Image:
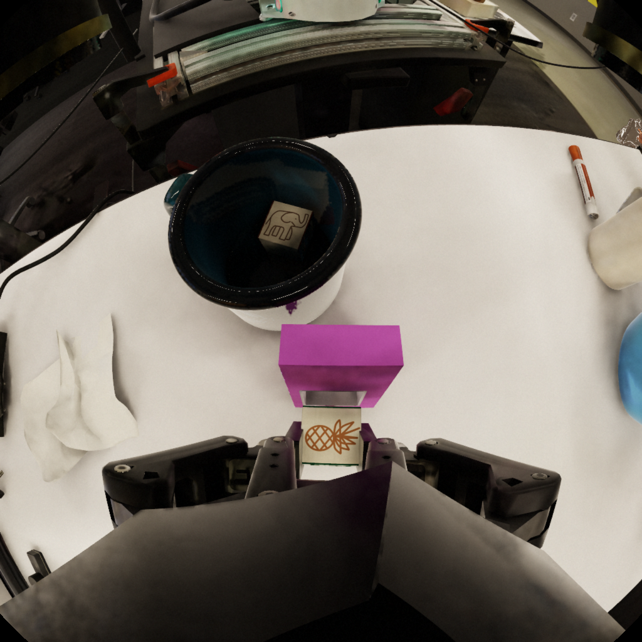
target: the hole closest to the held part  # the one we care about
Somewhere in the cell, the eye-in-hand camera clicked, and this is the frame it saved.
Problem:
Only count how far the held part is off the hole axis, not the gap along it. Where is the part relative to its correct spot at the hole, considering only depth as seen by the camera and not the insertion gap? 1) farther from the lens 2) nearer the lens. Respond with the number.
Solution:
2
